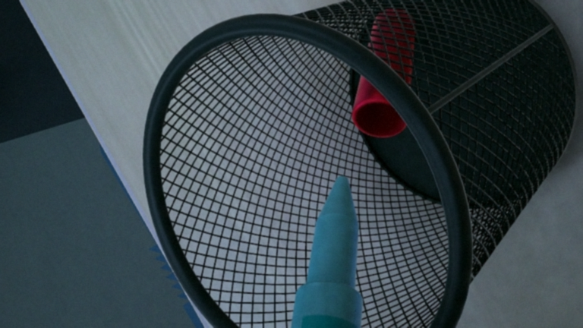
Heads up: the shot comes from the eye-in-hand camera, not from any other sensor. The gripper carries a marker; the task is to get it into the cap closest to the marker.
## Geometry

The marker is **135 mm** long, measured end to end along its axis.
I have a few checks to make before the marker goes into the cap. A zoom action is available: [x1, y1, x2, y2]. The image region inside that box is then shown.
[170, 48, 450, 328]
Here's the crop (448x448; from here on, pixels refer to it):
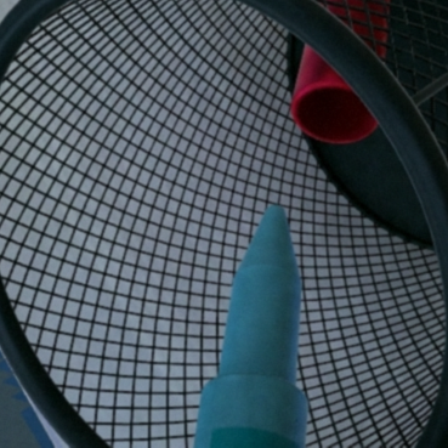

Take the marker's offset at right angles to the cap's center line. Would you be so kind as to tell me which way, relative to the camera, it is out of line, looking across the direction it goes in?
Toward the camera

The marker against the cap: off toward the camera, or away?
toward the camera

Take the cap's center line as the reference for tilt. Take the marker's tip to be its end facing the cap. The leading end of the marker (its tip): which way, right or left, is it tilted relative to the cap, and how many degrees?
Left, 4°

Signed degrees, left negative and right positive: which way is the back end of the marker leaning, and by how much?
+4°

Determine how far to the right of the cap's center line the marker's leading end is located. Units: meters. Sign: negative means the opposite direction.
-0.0073

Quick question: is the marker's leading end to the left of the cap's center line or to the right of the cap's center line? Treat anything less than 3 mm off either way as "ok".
Left
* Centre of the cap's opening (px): (334, 114)
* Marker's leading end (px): (275, 208)
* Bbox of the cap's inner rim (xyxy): [297, 88, 372, 140]
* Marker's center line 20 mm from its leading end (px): (264, 310)
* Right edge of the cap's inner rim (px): (372, 121)
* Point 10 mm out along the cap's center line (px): (328, 155)
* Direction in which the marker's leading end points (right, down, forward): [0.13, -0.79, 0.60]
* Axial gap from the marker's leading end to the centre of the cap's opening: 0.0260 m
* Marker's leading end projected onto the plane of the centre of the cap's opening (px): (297, 98)
